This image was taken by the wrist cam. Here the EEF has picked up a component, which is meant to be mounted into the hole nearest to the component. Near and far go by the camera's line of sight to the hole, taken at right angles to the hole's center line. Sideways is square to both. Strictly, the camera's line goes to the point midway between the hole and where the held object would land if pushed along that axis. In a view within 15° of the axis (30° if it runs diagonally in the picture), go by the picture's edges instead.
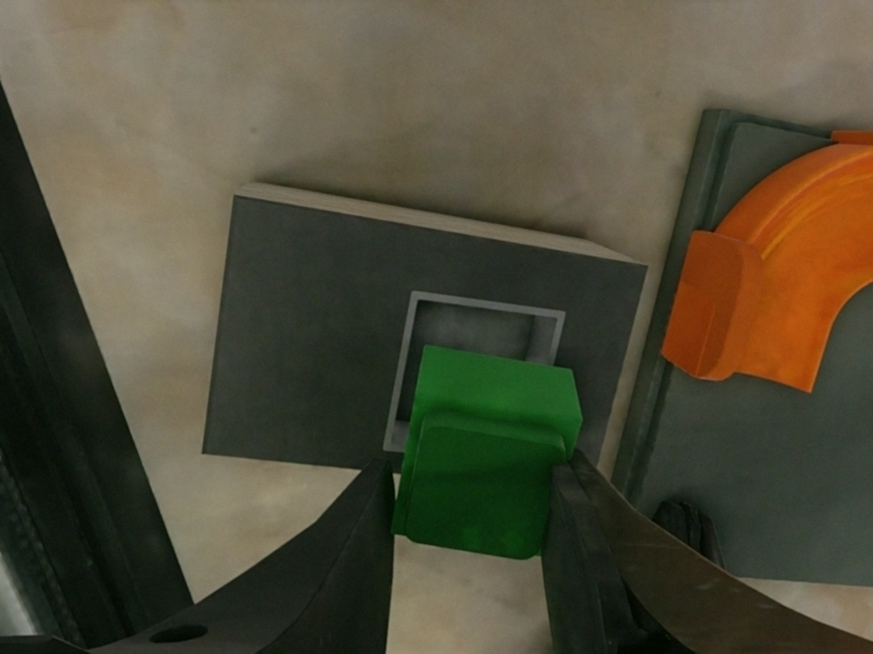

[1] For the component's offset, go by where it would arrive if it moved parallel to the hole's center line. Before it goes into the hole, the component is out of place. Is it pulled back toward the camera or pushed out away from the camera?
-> Pushed out
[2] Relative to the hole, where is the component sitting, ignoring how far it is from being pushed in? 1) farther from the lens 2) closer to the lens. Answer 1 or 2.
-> 1
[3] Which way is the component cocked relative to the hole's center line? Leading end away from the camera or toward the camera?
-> Toward
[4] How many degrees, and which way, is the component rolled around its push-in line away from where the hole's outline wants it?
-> 2° counterclockwise.
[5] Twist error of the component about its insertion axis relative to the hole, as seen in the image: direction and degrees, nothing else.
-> counterclockwise 2°
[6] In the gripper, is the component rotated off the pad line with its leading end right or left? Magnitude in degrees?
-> 0°
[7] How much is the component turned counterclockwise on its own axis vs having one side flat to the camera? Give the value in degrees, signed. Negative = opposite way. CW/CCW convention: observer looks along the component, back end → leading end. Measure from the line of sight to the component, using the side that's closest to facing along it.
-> -12
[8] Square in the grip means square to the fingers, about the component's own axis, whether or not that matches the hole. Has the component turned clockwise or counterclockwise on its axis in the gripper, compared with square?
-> Clockwise
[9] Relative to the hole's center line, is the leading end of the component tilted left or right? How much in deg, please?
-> Right, 15°
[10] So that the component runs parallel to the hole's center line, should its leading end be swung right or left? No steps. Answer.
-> Left
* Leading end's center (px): (482, 422)
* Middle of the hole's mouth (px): (473, 381)
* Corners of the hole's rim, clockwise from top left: (417, 296), (557, 318), (525, 459), (390, 444)
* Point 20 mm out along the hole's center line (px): (495, 415)
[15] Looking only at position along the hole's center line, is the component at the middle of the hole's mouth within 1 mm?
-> No
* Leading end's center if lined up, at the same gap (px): (482, 394)
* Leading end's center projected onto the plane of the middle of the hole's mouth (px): (474, 408)
